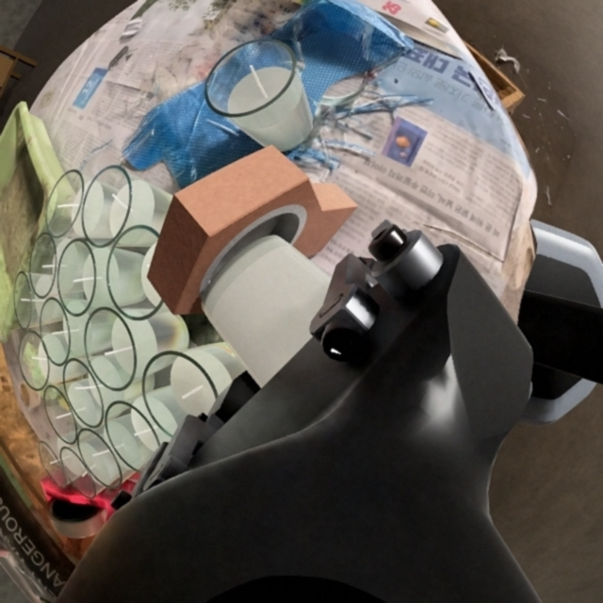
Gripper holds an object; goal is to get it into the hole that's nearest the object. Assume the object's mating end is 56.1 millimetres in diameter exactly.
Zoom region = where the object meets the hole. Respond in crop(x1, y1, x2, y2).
crop(100, 200, 360, 460)
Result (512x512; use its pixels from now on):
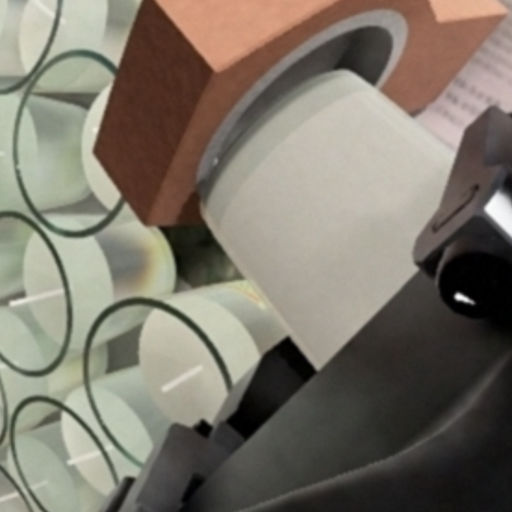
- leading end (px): [277, 144]
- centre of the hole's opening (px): [307, 112]
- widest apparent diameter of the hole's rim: 230 px
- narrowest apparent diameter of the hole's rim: 79 px
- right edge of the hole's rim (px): [392, 39]
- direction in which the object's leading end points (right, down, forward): [-0.69, -0.71, 0.12]
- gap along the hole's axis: 2.2 mm
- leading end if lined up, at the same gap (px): [312, 118]
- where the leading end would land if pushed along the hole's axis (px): [272, 138]
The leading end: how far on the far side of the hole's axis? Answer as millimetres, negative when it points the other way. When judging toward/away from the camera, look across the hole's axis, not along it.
-3.0
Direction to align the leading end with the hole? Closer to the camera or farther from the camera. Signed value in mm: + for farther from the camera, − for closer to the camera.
3.0
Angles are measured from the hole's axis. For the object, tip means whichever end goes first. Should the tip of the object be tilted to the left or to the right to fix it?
The tip should be tilted to the right.
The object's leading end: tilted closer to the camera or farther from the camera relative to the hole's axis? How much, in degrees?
closer, 1°
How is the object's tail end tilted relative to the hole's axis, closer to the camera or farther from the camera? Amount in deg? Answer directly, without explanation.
farther, 1°
